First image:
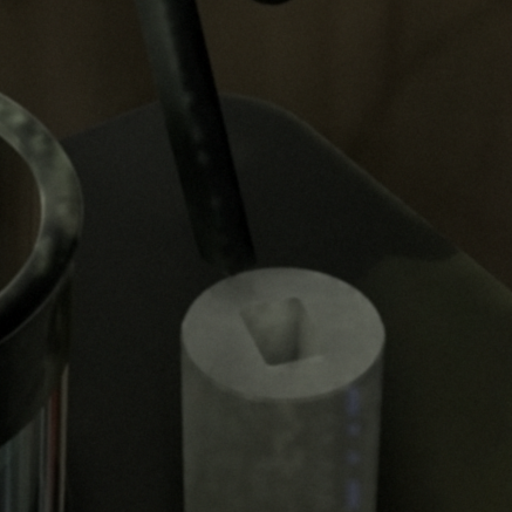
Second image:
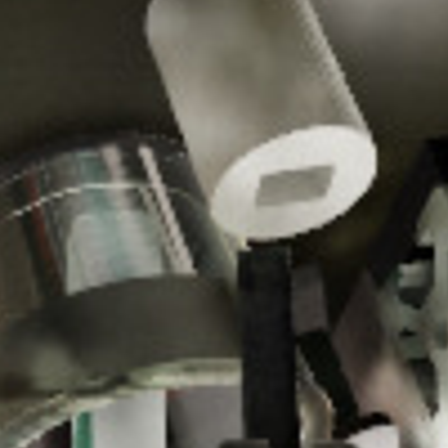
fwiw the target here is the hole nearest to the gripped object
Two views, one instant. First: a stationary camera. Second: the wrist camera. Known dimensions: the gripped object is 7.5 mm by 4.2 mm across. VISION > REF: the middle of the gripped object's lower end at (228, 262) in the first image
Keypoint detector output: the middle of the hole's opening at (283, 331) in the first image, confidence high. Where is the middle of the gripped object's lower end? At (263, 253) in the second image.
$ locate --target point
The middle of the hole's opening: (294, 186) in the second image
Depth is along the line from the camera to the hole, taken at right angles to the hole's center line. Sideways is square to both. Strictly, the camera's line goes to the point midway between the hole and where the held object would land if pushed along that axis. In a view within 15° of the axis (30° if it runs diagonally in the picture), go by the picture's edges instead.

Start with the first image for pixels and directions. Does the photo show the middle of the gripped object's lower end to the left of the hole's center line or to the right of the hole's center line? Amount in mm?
6.6 mm left
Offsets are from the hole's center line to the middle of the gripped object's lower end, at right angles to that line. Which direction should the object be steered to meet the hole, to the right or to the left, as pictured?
It should be steered to the right.
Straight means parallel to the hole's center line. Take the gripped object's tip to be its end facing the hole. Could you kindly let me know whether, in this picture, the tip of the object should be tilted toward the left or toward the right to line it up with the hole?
The tip should be tilted toward the left.
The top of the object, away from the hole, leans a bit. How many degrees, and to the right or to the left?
12.0° to the left
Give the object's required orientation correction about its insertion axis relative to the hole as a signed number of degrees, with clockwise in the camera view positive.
14.2°
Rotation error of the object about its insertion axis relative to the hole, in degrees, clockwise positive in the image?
-14.2
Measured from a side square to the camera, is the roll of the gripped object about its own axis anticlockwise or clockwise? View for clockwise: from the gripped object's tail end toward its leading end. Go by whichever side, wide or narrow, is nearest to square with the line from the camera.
anticlockwise
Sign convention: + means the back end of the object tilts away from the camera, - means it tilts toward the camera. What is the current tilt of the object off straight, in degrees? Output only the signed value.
+10.2
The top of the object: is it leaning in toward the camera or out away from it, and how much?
Out away from the camera, 10.2 degrees
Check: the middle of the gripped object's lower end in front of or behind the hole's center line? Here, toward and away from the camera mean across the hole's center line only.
behind
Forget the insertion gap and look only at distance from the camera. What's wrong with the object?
Too far from the camera.
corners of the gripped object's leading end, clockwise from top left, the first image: (198, 259), (227, 246), (259, 265), (230, 279)
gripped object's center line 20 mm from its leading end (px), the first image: (192, 114)
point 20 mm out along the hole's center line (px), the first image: (285, 200)
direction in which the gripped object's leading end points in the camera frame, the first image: [0.17, 0.83, 0.54]
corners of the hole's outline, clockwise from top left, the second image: (260, 174), (337, 162), (325, 198), (252, 209)
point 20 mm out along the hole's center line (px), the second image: (340, 299)
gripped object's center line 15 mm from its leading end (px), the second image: (267, 349)
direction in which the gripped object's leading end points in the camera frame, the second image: [0.03, -0.90, 0.44]
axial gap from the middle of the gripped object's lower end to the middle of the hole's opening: 7.2 mm
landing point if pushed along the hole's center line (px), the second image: (248, 213)
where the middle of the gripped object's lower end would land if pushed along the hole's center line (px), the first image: (229, 308)
